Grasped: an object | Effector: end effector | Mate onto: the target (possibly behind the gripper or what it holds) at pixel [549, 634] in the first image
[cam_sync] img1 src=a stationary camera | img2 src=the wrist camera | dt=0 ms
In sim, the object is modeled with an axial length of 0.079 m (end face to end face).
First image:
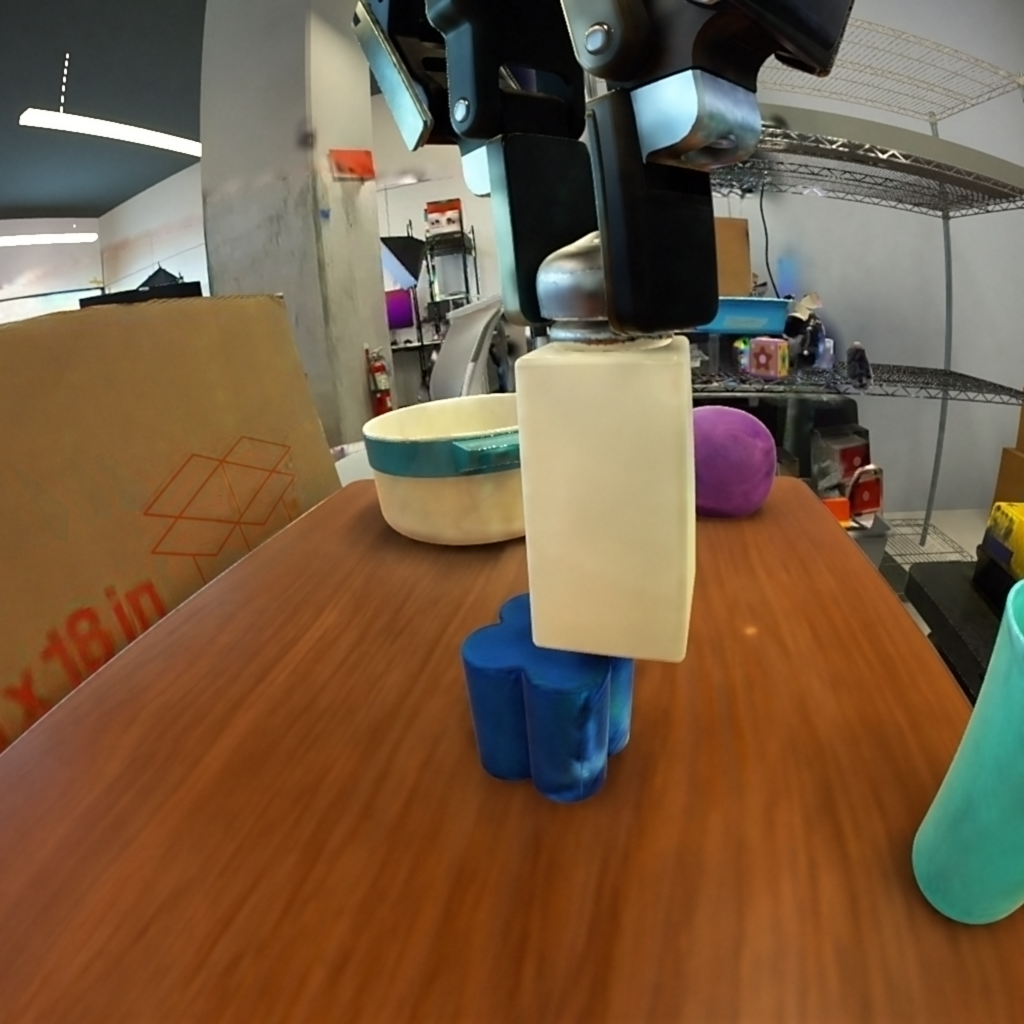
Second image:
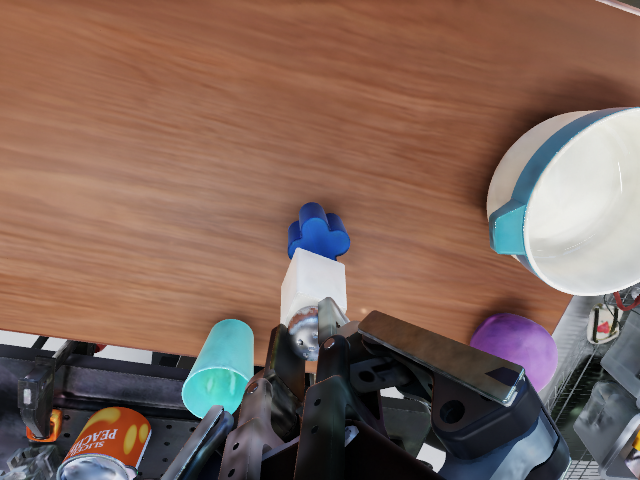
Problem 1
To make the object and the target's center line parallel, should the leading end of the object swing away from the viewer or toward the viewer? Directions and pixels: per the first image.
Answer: Toward
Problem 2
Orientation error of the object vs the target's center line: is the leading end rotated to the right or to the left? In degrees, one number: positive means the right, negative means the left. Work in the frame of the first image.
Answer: 1
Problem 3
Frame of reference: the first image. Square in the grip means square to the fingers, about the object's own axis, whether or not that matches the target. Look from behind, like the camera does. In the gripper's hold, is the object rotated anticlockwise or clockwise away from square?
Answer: It's rotated anticlockwise by 34 degrees.
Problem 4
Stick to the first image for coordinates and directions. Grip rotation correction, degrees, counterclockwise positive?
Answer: -34°
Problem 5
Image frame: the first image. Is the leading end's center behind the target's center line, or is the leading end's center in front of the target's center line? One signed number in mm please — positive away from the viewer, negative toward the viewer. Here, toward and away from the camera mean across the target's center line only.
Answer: -3.0
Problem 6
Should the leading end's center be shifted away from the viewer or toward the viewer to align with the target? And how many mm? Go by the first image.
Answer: Away, 3.0 mm
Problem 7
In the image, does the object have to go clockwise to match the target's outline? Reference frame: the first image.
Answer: Yes.
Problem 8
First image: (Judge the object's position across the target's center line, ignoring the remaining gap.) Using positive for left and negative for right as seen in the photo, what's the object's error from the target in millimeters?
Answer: -17.0 mm
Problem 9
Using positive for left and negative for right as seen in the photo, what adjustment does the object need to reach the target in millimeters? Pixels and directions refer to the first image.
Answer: +17.0 mm
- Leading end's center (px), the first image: [621, 608]
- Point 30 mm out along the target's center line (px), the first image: [542, 520]
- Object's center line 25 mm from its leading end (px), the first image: [620, 509]
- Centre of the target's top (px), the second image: [319, 247]
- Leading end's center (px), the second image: [312, 275]
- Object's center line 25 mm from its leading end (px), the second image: [312, 292]
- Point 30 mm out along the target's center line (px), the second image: [323, 266]
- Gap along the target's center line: 8.8 mm
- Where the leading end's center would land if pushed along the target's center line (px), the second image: [311, 269]
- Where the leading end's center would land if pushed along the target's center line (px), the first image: [620, 639]
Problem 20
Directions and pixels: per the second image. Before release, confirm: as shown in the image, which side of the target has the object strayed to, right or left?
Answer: Left
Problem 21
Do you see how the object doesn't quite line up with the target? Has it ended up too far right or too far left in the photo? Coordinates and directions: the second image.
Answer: It's ended up too far left.
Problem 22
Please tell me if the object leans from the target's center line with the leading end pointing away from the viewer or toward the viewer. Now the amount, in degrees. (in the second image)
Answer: Away, 2 degrees
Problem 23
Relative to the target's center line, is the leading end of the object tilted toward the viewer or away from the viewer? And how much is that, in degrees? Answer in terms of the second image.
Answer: Away, 2 degrees
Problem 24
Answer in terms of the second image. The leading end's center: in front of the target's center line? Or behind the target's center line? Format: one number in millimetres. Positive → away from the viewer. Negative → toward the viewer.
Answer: 15.5
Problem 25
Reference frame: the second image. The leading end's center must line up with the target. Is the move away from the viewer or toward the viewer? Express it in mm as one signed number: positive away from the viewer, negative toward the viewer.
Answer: -15.5
